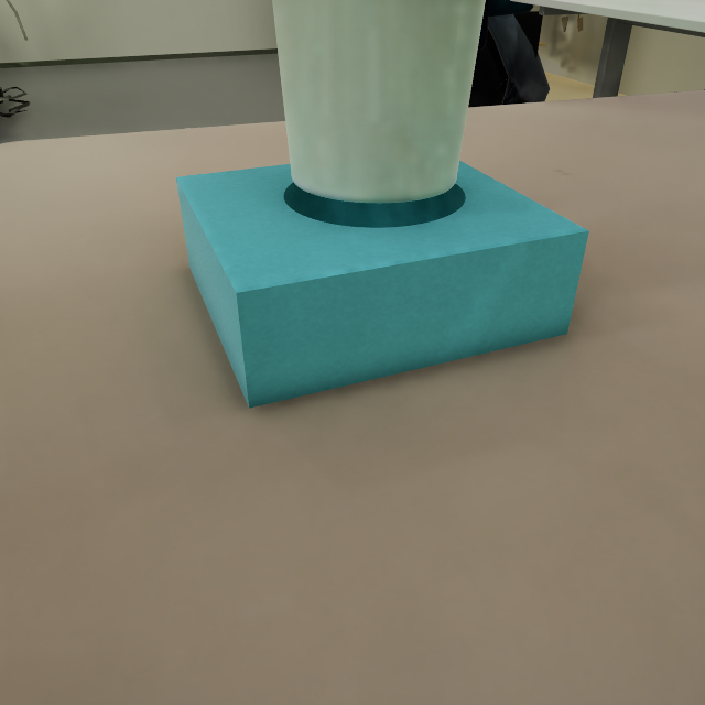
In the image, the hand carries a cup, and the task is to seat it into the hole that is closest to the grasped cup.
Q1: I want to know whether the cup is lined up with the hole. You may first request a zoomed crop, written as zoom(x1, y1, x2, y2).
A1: zoom(210, 0, 510, 300)
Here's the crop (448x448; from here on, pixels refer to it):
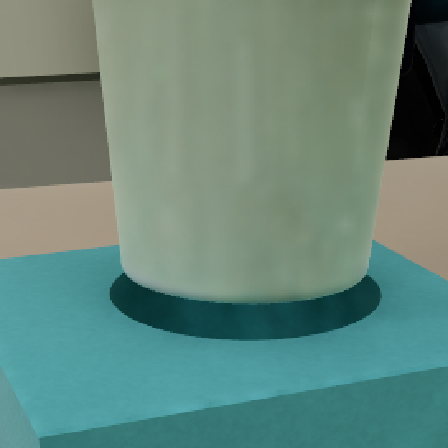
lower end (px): [244, 271]
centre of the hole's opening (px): [245, 288]
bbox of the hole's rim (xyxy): [109, 248, 381, 340]
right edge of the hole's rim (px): [380, 290]
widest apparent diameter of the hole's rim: 272 px
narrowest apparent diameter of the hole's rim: 92 px
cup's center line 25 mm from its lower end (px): [246, 172]
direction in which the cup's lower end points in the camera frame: [-0.01, 0.87, 0.49]
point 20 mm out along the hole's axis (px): [246, 213]
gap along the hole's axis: 4.6 mm
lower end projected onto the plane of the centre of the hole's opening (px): [243, 288]
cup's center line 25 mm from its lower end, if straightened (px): [245, 173]
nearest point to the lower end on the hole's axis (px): [245, 272]
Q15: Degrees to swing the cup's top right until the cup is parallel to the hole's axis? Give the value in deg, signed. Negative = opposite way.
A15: -0.5
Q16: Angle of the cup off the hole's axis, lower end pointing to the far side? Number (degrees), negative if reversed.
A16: -3.6
